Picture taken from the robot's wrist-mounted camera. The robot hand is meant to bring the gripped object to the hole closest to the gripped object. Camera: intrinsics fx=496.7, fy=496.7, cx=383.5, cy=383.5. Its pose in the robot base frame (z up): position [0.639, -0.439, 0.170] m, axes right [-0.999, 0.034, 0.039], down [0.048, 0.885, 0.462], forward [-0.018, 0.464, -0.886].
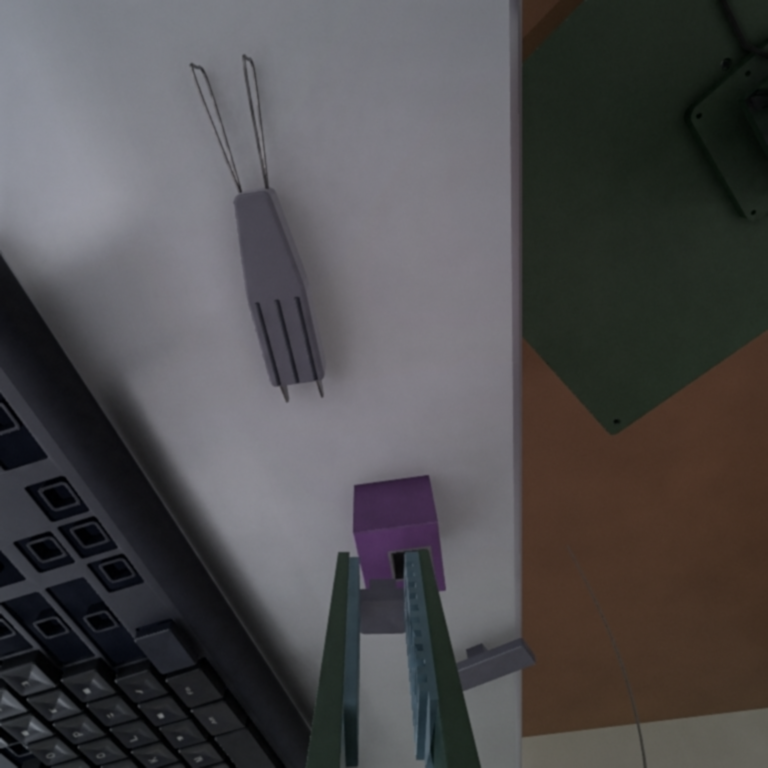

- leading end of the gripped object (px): [382, 588]
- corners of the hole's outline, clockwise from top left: [390, 553], [428, 548], [432, 574], [395, 579]
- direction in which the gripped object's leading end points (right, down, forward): [-0.03, -0.44, 0.90]
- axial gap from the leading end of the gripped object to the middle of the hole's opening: 13.0 mm
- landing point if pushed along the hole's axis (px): [381, 558]

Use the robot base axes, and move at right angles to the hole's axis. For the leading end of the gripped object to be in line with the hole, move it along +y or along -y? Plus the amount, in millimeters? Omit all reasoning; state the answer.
3.8 mm +y

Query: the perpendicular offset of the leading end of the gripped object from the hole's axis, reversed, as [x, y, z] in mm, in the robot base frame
[-10.9, 3.8, 0.0]

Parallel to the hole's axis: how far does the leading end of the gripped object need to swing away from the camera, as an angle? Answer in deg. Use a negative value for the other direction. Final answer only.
-2

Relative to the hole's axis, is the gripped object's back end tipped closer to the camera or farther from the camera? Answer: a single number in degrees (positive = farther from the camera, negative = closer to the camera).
-2

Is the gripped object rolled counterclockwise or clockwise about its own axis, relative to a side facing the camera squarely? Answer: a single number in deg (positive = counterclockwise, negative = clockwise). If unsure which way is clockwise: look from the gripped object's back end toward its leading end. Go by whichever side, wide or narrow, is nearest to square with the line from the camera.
-2

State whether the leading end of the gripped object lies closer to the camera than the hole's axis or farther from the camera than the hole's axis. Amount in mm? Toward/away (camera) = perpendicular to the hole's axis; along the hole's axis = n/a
4.2 mm closer

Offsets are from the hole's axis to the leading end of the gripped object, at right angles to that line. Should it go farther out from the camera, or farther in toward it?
Farther out from the camera, 4.2 mm.

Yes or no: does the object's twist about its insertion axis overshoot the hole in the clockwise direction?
Yes

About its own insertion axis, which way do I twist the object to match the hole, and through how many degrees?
Counterclockwise, through 9 degrees.

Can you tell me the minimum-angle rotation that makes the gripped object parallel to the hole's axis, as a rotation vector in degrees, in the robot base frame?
[-2, 0, 0]
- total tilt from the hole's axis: 2°
